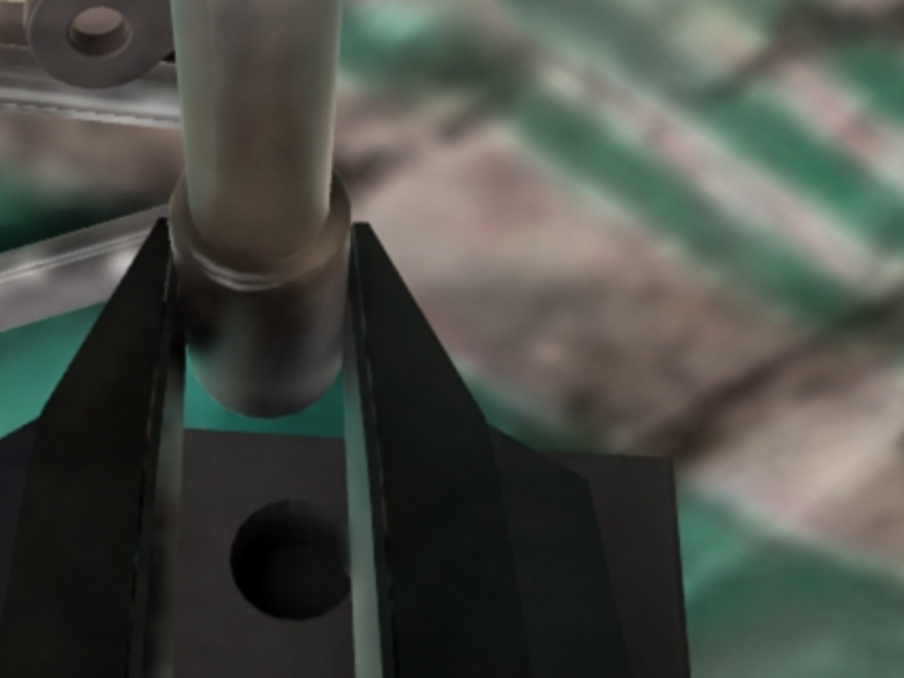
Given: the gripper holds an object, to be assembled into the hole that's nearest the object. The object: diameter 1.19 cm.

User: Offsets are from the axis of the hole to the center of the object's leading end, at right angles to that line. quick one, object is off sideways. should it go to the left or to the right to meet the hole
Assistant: to the right
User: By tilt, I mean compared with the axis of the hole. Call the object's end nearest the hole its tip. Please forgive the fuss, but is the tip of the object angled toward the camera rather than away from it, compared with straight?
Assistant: No
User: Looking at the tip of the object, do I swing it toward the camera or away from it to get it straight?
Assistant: Toward
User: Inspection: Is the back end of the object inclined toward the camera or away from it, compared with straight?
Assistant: The back end is inclined 6° toward the camera.
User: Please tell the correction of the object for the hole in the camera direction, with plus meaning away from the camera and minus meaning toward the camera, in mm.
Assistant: +2.4 mm
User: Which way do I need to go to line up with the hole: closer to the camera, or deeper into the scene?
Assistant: Deeper into the scene.
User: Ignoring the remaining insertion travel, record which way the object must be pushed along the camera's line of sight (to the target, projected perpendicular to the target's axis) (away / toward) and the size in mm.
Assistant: Away, 2.4 mm
